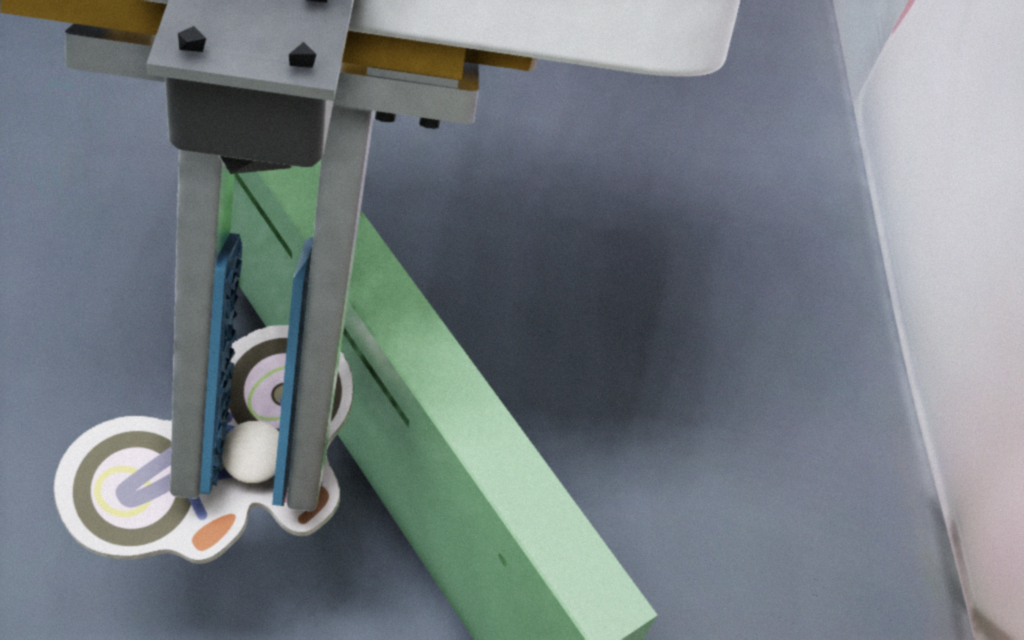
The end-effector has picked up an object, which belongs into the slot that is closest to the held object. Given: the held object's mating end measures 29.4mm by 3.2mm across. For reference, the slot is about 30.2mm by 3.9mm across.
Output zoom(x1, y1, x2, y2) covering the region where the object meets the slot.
zoom(70, 130, 580, 640)
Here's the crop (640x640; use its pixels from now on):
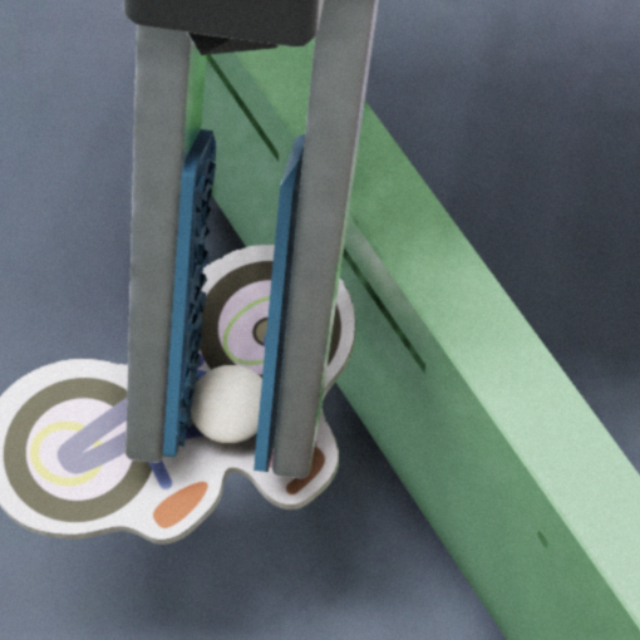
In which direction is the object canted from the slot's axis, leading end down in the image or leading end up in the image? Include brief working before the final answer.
Leading end at (343, 283)
50 mm back along its center line: (95, 422)
If it were straight, that would be at (92, 414)
The difference has a component of 8.5 px down in the image
At about 5.76 px/mm, that's 8.5 / 5.76 = 1.5 mm
Its rear end leans asin(1.5 / 50) = 2° that way, so its leading end points up in the image
=> Up
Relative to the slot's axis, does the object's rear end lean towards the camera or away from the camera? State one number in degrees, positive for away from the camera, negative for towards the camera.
3
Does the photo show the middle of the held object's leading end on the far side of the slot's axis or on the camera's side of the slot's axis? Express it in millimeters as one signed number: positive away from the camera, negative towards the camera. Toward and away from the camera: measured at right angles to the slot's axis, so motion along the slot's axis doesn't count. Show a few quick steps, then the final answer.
Leading end at (343, 283), slot at (381, 307)
Gap along the axis ≈ 3.9 mm
Pushed straight in, it lands at (361, 274)
Its miss has a component of 2.4 px away from the camera
Scale that way ≈ 1.38 px/mm
Offset = 2.4 / 1.38 = 1.7 mm
=> 1.7
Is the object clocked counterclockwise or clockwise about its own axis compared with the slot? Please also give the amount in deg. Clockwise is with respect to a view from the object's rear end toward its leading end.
Clockwise, 8°
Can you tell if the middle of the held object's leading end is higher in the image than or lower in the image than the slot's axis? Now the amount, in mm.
Higher, 7.1 mm
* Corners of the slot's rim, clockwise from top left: (339, 241), (425, 365), (425, 375), (340, 251)
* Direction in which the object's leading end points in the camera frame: [0.82, -0.47, 0.31]
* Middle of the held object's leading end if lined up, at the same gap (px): (363, 317)
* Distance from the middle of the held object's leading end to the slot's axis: 7.3 mm
